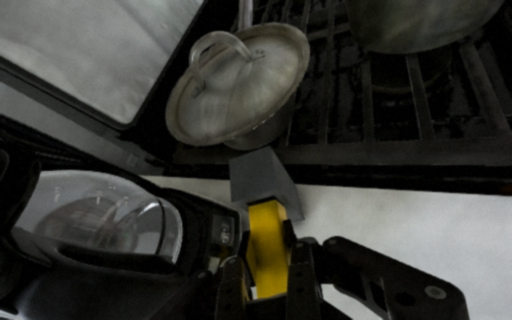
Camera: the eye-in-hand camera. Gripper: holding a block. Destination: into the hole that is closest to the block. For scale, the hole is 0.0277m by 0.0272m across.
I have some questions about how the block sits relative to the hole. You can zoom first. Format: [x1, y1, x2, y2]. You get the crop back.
[190, 150, 350, 310]
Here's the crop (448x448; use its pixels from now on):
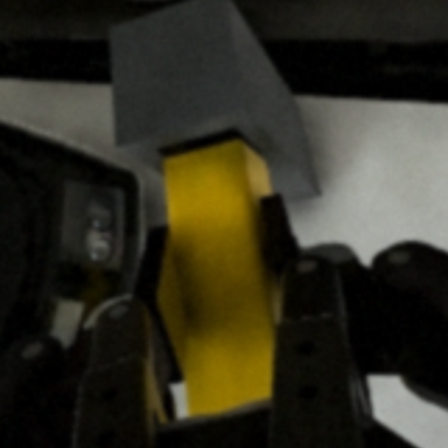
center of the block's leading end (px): [216, 160]
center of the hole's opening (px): [210, 151]
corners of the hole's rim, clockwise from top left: [154, 149], [235, 126], [261, 153], [188, 172]
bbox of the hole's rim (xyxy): [154, 126, 261, 172]
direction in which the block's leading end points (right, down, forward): [-0.12, -0.83, 0.55]
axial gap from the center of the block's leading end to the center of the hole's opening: 0.24 cm
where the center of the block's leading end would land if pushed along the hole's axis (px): [214, 153]
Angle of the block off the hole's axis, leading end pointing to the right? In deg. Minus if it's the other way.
0
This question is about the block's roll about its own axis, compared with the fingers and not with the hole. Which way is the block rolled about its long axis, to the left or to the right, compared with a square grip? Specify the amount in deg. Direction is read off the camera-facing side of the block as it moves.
left, 11°
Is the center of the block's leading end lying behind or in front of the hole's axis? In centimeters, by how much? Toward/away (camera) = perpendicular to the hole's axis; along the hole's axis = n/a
Unclear from this view: probably between 0.20 cm in front and 0.90 cm behind. A closer look or another angle would help.
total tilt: 0°
